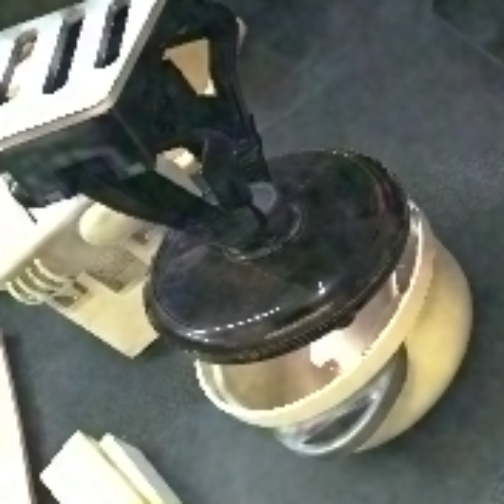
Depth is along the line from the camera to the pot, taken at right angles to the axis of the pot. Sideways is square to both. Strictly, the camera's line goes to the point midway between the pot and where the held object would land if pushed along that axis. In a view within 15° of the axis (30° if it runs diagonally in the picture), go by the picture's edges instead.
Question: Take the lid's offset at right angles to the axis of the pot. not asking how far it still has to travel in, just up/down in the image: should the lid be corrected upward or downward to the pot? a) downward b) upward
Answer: a
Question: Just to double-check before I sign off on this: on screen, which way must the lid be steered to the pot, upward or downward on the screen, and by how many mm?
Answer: Downward, 5 mm
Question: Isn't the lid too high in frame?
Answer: Yes
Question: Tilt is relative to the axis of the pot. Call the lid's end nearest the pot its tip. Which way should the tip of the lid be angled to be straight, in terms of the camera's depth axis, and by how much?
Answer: Toward the camera, 6°
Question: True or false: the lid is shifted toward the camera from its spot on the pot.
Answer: False
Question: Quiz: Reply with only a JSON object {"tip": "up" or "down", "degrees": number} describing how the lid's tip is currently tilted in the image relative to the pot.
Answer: {"tip": "down", "degrees": 13}
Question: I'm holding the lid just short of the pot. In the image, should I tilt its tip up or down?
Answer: Up
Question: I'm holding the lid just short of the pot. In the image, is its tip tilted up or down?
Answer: Down
